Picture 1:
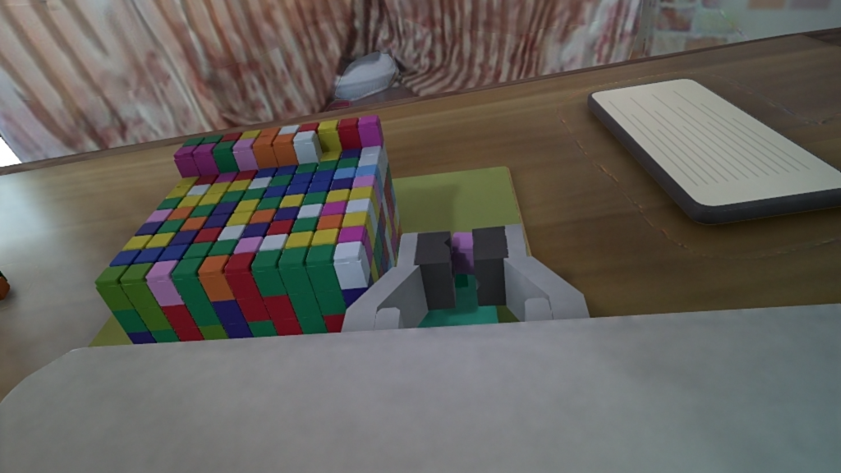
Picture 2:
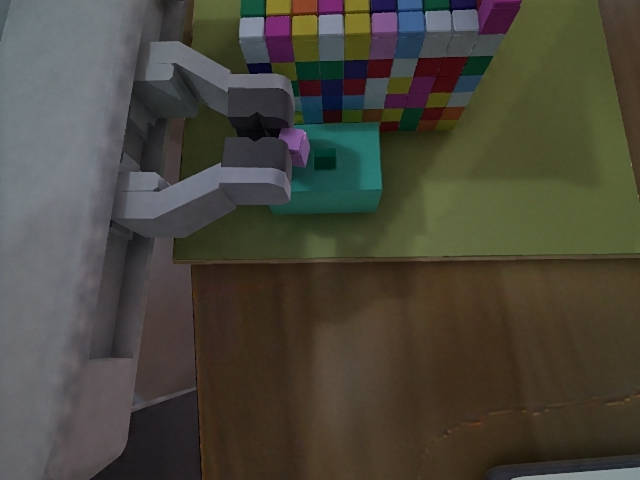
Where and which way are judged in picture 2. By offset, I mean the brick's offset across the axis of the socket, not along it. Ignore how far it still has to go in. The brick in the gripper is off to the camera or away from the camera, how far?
To the camera, 3.6 mm.
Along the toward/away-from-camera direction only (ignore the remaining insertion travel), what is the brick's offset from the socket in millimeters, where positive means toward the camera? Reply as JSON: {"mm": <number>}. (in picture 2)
{"mm": 3.6}
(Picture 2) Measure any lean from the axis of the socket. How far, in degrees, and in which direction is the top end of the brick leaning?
4.4° to the left
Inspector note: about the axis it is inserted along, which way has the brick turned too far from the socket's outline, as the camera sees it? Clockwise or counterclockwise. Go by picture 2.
clockwise
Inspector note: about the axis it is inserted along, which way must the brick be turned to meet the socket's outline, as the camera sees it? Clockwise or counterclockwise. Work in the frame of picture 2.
counterclockwise
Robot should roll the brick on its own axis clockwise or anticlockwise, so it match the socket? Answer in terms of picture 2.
anticlockwise
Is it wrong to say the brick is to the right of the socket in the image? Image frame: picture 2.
Yes
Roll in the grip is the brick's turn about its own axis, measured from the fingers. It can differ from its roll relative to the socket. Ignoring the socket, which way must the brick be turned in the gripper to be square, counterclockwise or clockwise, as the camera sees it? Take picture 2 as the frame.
It must be turned counterclockwise in the gripper.
